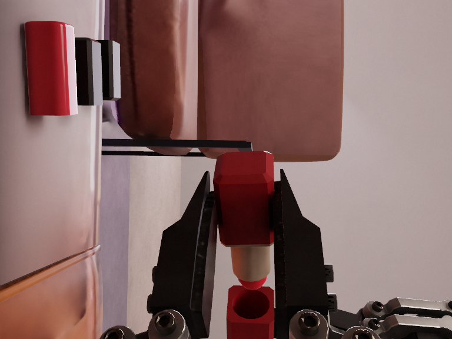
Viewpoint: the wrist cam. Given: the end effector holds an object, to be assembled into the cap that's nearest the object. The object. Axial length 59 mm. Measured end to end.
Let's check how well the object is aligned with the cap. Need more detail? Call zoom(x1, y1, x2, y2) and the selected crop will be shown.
zoom(170, 169, 340, 339)
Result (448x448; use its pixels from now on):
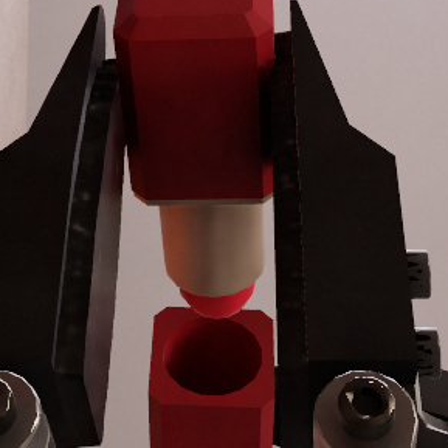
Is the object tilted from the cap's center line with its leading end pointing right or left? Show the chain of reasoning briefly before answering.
Leading end at (218,304)
50 mm back along its center line: (198,41)
If it were straight, that would be at (221,48)
The difference has a component of 23.7 px left
At about 7.39 px/mm, that's 23.7 / 7.39 = 3.2 mm
Its back end leans asin(3.2 / 50) = 4° that way, so its leading end points right
So: right
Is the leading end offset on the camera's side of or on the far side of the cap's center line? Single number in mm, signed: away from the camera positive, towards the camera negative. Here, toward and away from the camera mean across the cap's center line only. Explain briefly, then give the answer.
Leading end at (218,304), cap at (212,355)
Gap along the axis ≈ 17.1 mm
Pushed straight in, it lands at (217,376)
Its miss has a component of 21.0 px towards the camera
Scale that way ≈ 4.82 px/mm
Offset = 21.0 / 4.82 = 4.4 mm
So: -4.4
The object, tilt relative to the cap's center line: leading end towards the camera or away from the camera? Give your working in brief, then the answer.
If it were straight, the object would be seen about 42° from end-on
It's seen about 44° from end-on
Its back end leans 44 - 42 = 2° away from the camera, so its leading end points towards the camera
So: towards
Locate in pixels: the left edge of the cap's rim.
(162,353)
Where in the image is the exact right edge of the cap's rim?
(262,356)
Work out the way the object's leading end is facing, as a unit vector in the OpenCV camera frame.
[0.08, 0.84, 0.53]
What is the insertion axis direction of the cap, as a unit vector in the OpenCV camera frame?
[0.02, 0.83, 0.56]
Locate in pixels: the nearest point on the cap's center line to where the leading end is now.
(213,283)
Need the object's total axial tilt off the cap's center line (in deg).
4 degrees
